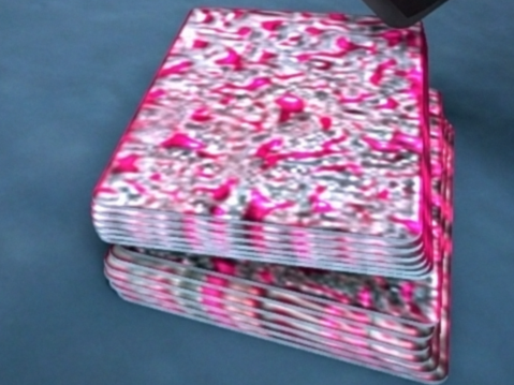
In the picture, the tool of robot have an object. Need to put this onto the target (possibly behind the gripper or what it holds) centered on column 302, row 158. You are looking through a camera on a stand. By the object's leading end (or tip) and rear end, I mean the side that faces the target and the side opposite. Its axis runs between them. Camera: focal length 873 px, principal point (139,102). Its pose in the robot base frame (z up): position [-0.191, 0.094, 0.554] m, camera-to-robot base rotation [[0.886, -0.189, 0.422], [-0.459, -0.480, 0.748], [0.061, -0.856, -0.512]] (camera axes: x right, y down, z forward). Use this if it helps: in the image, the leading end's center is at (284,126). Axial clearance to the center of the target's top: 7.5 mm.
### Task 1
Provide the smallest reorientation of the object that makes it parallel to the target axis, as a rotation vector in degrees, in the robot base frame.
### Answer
[4, 6, 0]
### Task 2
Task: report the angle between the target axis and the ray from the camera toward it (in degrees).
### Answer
57.0
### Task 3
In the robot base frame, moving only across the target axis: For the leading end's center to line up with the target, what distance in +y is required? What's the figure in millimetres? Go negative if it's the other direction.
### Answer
-3.0
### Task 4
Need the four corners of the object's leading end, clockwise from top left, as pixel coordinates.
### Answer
(191,29), (427,42), (433,282), (90,240)
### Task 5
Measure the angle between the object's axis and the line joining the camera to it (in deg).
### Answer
57.9
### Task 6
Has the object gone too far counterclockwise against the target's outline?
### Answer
Yes
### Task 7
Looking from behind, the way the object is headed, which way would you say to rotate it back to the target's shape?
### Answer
Clockwise.
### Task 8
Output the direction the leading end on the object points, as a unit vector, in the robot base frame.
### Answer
[0.11, -0.07, -0.99]
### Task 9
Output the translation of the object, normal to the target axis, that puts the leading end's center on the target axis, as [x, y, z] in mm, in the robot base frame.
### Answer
[3.9, -3.0, 0.0]
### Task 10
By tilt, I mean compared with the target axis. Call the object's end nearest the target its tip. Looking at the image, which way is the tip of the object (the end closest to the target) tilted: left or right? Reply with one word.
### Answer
right
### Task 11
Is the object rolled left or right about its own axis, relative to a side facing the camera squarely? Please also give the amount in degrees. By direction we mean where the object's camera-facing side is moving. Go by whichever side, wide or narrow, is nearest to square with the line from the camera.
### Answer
6.4 degrees left
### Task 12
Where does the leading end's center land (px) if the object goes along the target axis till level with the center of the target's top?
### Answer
(279,155)
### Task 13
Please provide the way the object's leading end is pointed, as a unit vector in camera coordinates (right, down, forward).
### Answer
[0.07, 0.86, 0.50]
